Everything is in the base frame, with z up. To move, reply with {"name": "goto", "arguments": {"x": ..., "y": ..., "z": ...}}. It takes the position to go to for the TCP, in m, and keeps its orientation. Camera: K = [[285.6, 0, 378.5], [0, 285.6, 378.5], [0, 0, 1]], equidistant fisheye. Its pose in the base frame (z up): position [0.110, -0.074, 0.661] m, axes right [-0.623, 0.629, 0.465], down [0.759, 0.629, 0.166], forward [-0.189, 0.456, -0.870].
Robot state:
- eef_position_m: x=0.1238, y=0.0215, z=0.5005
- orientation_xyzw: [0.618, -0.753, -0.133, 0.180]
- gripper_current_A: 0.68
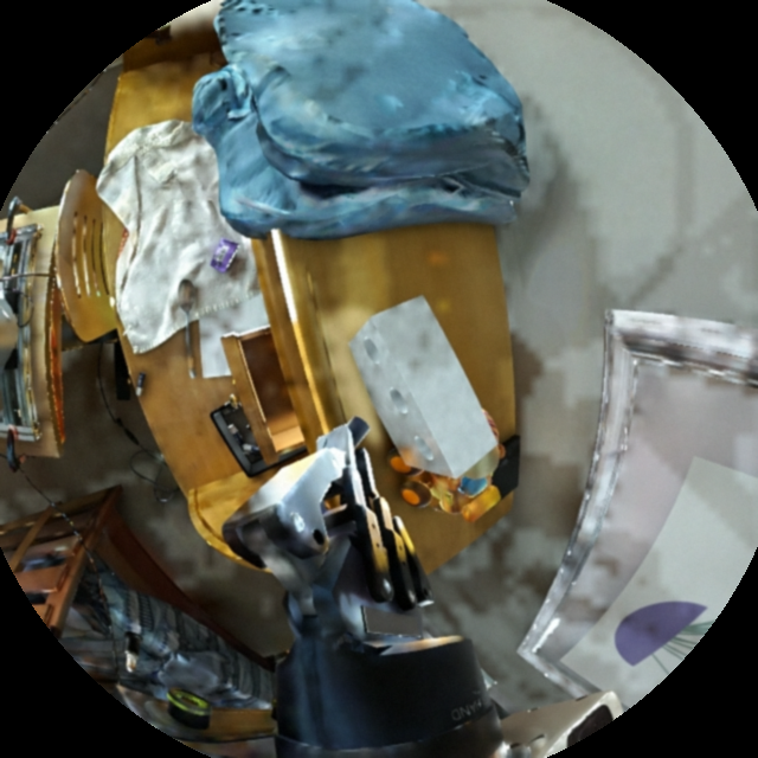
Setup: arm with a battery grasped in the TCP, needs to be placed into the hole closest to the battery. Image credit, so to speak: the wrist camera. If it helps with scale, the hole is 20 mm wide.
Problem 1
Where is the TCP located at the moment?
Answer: x=0.1238, y=0.0215, z=0.5005
